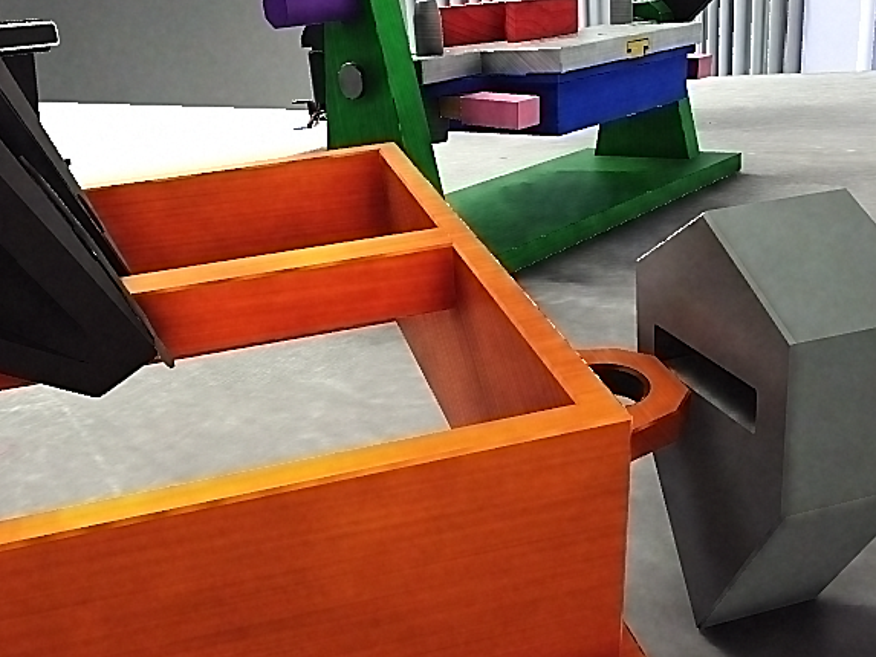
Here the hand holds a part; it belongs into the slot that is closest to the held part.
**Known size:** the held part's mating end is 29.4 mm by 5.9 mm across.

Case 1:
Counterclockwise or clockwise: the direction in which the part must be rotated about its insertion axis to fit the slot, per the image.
counterclockwise

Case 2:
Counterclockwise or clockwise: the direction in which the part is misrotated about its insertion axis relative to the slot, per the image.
clockwise

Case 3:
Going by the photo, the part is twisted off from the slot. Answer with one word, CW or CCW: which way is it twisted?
CW

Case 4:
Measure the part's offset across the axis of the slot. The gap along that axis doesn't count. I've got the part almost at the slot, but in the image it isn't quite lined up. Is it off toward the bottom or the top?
bottom

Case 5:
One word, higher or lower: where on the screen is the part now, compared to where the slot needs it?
lower

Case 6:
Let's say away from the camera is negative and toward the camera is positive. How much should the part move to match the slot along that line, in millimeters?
+8.3 mm
